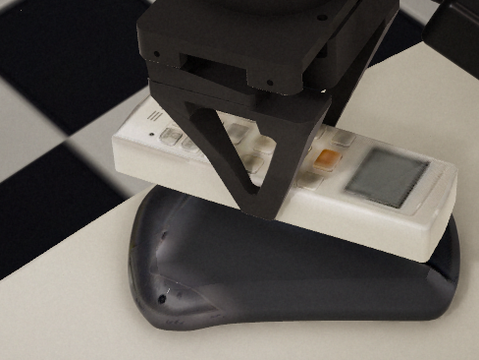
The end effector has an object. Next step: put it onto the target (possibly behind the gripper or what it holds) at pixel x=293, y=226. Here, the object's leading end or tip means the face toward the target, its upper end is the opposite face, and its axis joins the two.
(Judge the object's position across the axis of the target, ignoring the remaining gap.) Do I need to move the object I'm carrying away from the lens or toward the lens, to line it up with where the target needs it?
I need to move it toward the lens.
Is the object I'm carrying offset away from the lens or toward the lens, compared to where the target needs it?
It's offset away from the lens.
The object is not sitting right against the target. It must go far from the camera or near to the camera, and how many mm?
Near to the camera, by 10.8 mm.
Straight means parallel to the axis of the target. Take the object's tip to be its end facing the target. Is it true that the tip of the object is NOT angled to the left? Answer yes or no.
yes
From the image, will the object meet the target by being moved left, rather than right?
No
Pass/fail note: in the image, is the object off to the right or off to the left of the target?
Off to the left
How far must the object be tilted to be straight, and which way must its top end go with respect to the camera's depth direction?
7.7 degrees, top end toward the camera
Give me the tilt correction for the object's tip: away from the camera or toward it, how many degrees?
Away from the camera, 7.7°
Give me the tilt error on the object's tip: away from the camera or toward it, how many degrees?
Toward the camera, 7.7°
